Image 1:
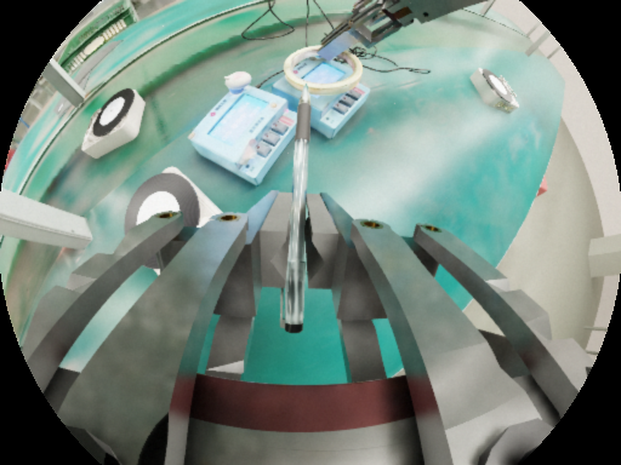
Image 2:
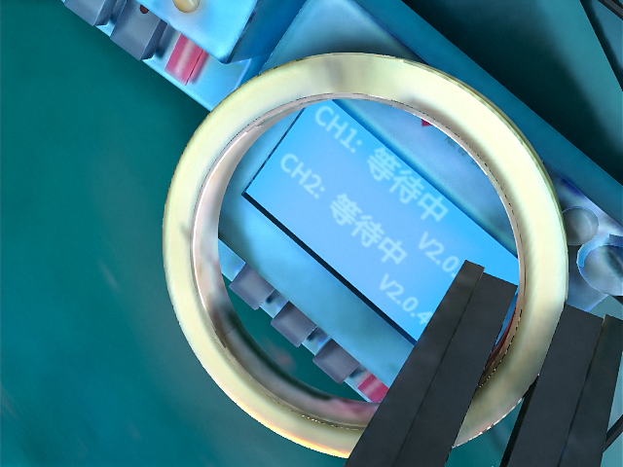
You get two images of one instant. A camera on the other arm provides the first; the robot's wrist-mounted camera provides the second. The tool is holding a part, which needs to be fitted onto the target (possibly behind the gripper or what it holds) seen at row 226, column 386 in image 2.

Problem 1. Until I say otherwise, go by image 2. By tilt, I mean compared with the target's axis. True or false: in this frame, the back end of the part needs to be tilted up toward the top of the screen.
False
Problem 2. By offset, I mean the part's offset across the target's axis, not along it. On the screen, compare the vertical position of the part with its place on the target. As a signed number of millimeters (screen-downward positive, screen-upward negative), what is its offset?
+4 mm
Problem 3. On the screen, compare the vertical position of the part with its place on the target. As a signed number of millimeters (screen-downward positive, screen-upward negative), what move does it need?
-4 mm
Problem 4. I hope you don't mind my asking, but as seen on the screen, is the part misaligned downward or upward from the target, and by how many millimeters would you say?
Downward, 4 mm
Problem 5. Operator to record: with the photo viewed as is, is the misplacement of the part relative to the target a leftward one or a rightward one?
Leftward
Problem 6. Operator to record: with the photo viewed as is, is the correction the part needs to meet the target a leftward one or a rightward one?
Rightward
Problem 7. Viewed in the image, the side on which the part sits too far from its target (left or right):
Left
